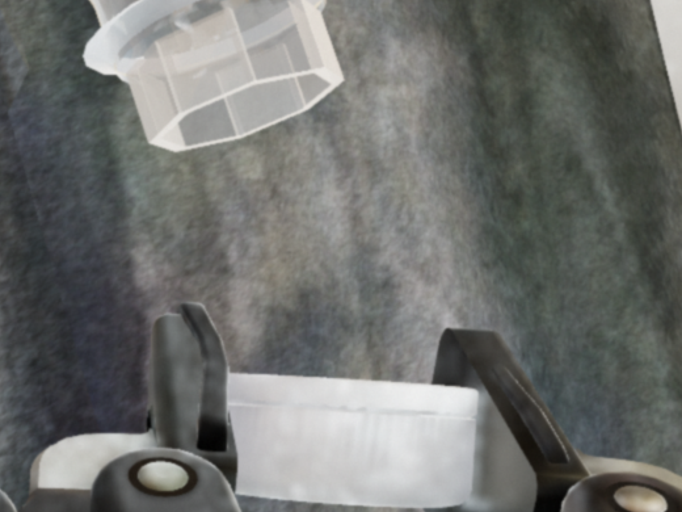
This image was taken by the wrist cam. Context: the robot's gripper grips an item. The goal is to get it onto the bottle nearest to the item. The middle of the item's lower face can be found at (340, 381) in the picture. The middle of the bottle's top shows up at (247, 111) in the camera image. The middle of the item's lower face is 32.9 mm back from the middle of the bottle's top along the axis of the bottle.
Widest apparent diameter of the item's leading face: 273 px
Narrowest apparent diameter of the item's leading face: 5 px
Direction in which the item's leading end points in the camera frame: [0.06, -1.00, 0.02]
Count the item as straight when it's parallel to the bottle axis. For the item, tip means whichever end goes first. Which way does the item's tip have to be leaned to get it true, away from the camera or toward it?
Away
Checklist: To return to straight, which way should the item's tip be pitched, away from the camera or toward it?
The tip should be pitched 2° away from the camera.
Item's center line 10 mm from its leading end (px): (334, 475)
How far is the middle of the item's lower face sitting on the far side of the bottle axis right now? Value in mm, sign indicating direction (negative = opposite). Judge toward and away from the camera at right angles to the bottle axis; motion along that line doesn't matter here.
-7.5
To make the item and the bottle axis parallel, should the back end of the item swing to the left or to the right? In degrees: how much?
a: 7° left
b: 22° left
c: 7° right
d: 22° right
d
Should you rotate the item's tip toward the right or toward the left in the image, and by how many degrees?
Toward the left, 22°
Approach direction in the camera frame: [-0.31, -0.94, 0.11]
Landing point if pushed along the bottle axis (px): (242, 95)
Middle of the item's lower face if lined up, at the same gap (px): (341, 385)
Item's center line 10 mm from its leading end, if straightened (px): (371, 471)
